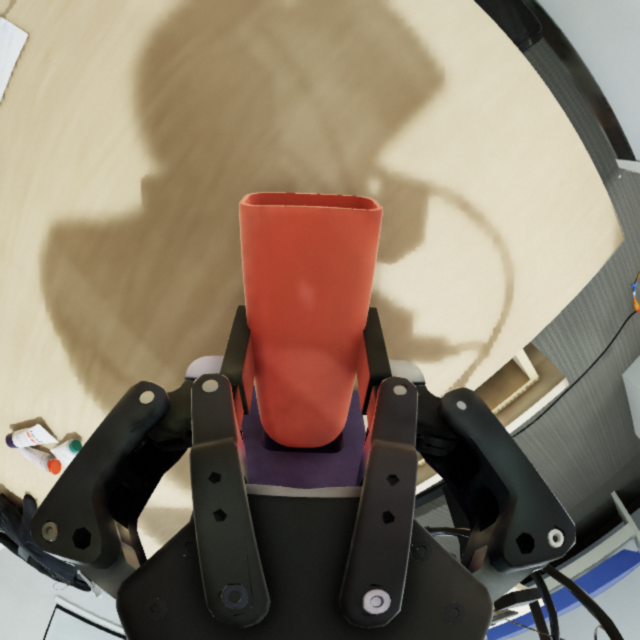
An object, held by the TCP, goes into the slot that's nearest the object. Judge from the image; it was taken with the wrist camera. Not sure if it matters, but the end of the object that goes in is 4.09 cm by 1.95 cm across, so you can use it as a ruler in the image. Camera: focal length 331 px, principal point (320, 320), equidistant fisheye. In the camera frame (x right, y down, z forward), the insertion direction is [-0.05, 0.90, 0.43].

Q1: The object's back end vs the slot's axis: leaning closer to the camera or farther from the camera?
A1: Closer

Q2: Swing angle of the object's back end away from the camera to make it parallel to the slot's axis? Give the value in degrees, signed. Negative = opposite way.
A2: +8

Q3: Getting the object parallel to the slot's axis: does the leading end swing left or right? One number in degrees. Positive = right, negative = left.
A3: 0

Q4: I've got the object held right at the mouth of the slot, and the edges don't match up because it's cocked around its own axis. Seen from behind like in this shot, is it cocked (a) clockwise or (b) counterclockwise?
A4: b

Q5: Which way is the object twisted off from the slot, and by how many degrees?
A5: Counterclockwise, 2°

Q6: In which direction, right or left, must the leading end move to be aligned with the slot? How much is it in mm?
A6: 0 mm

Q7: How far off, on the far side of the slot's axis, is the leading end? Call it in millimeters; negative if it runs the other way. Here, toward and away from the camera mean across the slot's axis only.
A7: 0

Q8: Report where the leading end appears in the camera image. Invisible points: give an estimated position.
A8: (303, 435)

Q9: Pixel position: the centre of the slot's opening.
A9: (302, 437)

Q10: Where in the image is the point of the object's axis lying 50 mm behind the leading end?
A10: (305, 362)

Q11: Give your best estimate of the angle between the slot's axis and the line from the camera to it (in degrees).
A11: 44°

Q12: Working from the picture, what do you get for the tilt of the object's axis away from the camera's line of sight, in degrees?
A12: 36°

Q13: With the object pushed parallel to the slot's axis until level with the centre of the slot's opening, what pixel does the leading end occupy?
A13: (303, 438)

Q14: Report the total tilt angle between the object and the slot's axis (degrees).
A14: 8°
